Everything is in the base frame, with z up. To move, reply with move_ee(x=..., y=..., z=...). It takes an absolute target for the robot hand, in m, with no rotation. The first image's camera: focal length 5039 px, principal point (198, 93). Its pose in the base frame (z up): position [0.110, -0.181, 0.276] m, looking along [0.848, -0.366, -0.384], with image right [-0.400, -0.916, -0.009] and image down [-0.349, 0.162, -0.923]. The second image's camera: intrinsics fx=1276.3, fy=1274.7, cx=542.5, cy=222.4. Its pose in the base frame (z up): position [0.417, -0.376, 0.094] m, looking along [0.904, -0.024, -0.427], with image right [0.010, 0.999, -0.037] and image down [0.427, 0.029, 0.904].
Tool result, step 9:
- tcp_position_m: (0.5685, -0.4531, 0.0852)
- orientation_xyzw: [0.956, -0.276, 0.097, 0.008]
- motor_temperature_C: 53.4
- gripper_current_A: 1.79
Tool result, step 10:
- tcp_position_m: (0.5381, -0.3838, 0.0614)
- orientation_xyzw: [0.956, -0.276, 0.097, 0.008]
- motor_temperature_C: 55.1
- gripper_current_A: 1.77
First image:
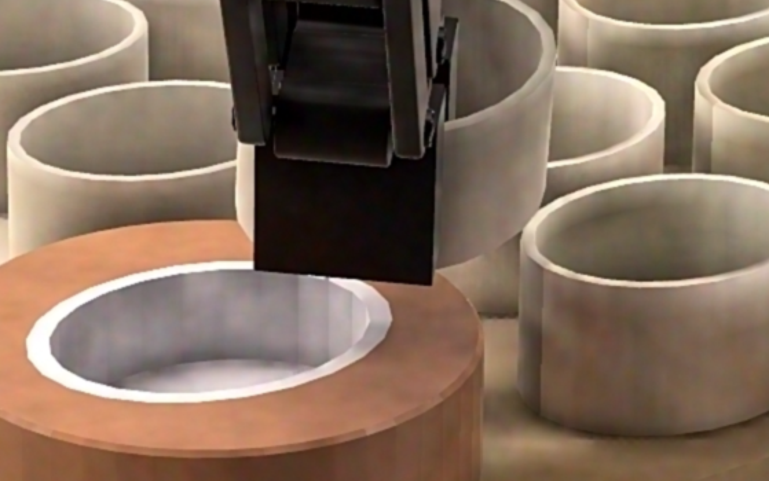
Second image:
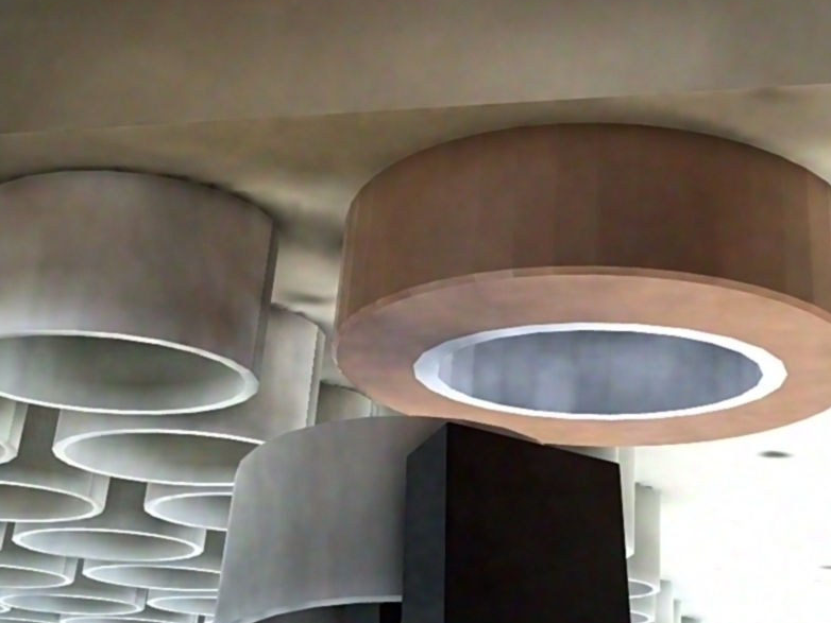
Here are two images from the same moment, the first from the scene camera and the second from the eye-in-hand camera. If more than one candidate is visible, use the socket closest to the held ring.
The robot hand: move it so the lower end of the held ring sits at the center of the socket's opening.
move_ee(x=0.5400, y=-0.3637, z=0.0490)
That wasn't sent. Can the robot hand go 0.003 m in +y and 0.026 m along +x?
move_ee(x=0.5641, y=-0.3808, z=0.0614)
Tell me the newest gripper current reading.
1.77 A
